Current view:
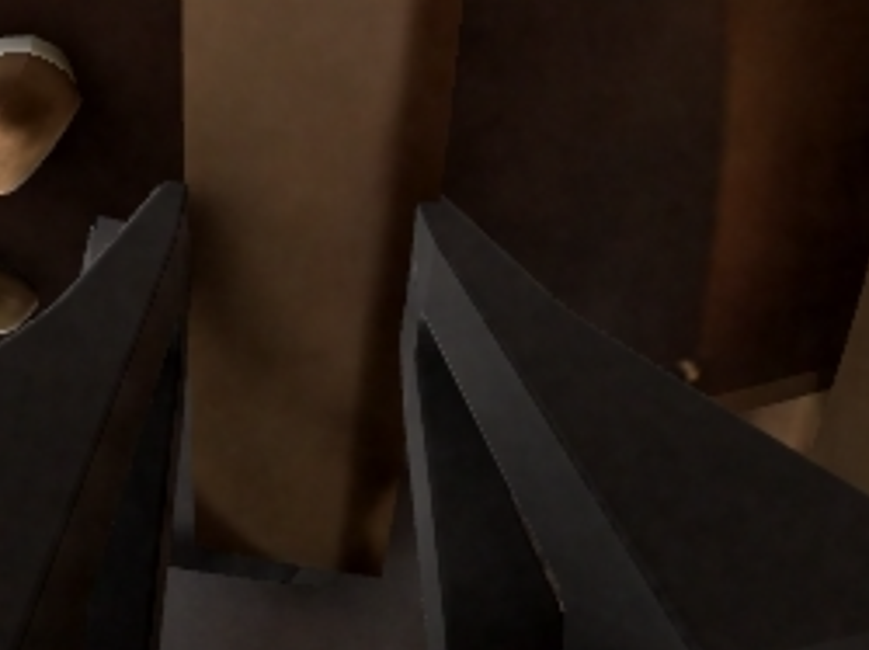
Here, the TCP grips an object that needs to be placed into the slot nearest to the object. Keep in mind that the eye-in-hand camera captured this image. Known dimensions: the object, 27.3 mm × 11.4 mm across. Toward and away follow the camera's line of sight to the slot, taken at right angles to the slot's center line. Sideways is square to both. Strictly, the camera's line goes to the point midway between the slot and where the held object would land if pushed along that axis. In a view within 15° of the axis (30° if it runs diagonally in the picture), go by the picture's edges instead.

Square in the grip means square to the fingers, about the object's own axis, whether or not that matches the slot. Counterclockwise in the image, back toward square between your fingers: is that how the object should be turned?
Yes

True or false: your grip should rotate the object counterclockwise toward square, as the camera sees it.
True

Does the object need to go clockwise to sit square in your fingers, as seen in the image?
No

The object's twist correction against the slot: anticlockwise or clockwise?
The twist correction is anticlockwise.

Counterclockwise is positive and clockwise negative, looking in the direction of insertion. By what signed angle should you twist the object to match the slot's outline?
+14°

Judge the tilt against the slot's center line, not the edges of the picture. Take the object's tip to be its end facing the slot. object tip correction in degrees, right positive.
-17

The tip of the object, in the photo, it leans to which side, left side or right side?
right

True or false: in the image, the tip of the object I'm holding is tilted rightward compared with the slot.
True

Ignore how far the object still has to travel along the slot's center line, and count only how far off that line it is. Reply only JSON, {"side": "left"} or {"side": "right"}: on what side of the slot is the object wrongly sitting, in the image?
{"side": "right"}

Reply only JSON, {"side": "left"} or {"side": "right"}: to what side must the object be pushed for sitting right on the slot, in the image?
{"side": "left"}

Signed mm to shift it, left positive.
5.2 mm

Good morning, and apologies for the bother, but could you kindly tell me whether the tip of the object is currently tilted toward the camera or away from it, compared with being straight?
Toward
